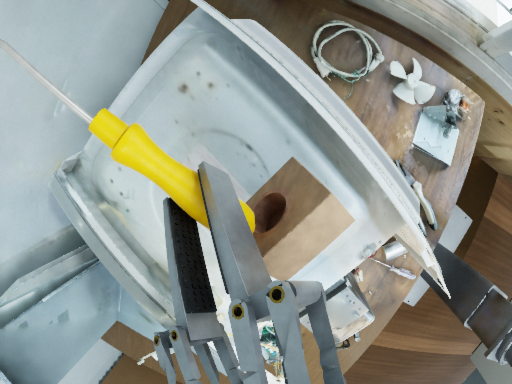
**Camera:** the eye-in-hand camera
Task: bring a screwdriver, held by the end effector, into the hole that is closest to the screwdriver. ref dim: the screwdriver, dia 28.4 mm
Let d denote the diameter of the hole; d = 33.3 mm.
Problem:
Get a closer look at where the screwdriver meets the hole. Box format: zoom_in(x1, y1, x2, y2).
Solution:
zoom_in(90, 120, 300, 330)
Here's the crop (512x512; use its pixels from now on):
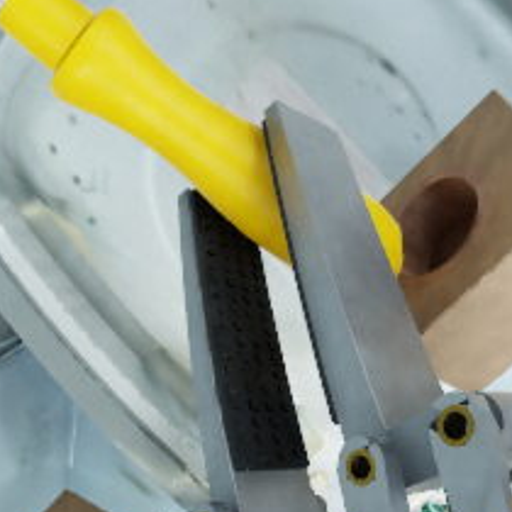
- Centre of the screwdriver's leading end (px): (384, 268)

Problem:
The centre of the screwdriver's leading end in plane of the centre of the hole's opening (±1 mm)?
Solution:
No
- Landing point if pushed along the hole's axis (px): (394, 275)
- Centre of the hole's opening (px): (432, 224)

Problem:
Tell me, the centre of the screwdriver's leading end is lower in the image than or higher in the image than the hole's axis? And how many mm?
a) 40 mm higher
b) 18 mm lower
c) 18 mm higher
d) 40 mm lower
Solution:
b
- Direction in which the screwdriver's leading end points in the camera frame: [0.68, 0.54, 0.50]

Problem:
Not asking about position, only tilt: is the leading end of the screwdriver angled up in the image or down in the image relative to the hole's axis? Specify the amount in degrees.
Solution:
0°
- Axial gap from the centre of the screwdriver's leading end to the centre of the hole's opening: 4 mm

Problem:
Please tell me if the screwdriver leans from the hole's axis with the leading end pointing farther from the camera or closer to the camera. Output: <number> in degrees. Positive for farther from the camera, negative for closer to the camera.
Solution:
-2

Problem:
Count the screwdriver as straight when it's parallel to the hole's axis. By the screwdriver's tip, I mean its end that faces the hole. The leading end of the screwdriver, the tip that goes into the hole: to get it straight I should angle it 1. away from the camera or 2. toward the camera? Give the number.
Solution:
1
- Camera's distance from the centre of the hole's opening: 17.3 cm

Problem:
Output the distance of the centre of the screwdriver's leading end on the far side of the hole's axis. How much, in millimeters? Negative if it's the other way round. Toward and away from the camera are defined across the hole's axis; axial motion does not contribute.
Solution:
1
